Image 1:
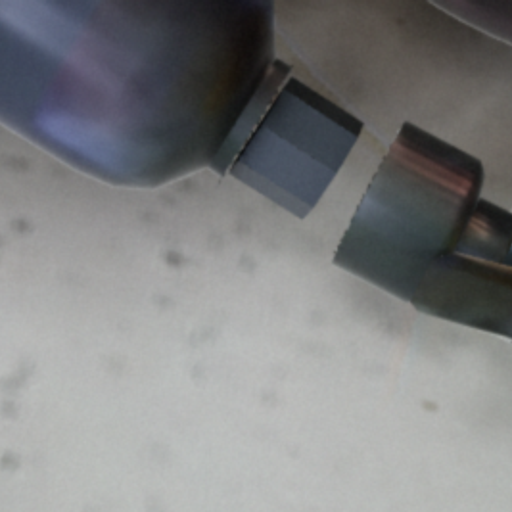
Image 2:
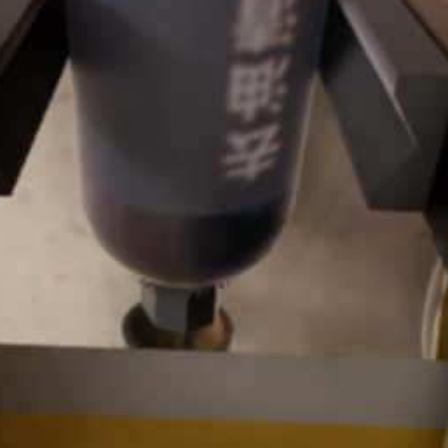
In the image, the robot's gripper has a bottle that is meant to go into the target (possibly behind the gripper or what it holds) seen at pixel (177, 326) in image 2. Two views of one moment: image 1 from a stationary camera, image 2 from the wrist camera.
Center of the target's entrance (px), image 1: (367,192)
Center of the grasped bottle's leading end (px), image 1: (333,171)
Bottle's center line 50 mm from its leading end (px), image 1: (94,19)
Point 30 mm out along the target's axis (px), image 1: (220,115)
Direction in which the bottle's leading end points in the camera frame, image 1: [0.83, 0.53, 0.17]
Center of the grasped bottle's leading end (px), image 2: (181,303)
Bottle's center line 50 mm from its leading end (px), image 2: (189,140)
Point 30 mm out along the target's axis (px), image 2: (182,229)
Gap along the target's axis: 7 mm
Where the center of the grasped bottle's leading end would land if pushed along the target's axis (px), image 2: (180,325)
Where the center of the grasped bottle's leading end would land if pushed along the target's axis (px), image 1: (368,190)
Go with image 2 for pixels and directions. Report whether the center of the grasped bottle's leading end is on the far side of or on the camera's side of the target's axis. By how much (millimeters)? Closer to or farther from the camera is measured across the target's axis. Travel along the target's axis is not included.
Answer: 0 mm
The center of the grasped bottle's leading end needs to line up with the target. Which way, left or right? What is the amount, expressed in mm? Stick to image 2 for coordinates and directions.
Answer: Left, 1 mm
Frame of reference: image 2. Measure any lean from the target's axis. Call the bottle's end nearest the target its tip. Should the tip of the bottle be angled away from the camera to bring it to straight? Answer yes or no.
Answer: no
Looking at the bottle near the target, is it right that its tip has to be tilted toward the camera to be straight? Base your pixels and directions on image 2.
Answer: Yes
